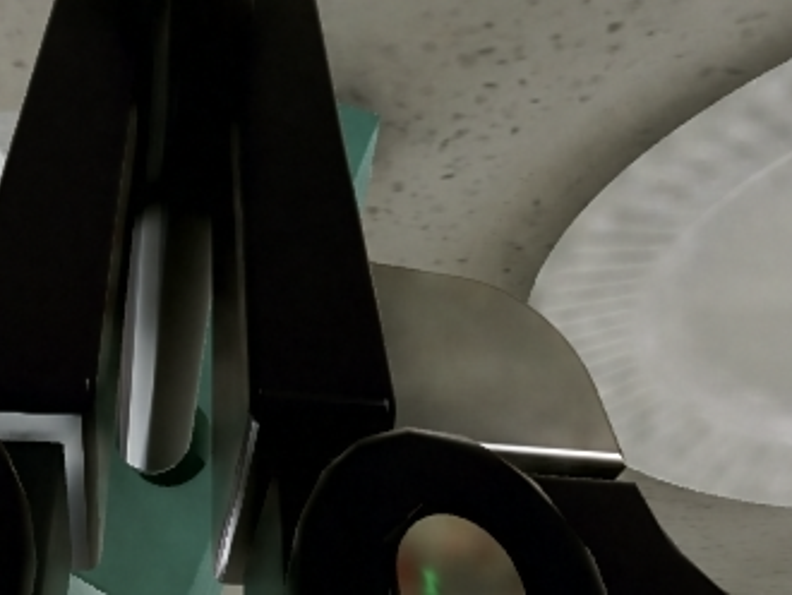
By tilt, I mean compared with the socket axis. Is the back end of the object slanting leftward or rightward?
It slants rightward.

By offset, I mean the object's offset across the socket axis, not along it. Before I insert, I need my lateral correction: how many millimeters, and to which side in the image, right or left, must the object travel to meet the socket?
2.4 mm, right

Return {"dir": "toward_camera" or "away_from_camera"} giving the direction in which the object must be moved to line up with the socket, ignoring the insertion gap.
{"dir": "away_from_camera"}

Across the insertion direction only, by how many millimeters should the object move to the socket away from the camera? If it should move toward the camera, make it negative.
+5.9 mm

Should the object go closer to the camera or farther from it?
Farther
